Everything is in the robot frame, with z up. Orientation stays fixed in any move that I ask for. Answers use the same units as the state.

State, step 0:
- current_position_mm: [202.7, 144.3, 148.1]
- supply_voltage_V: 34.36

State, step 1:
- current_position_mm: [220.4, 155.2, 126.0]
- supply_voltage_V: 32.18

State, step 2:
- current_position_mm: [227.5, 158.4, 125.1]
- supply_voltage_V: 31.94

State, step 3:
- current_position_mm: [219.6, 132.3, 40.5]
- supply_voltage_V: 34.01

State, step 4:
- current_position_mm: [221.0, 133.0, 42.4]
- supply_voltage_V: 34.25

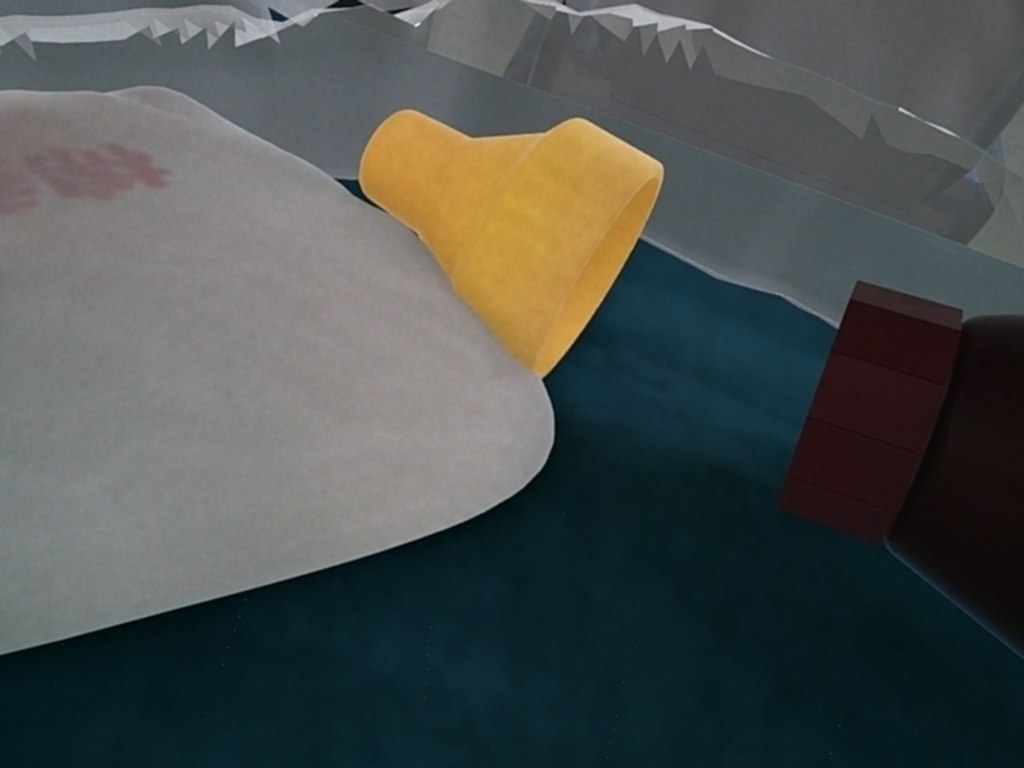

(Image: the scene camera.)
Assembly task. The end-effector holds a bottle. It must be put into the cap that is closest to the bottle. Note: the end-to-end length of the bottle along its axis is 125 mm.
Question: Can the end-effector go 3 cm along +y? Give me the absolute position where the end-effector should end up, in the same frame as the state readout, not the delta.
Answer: [221.0, 163.0, 42.4]

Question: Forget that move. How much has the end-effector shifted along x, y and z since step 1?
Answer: [0.6, -22.2, -83.6]
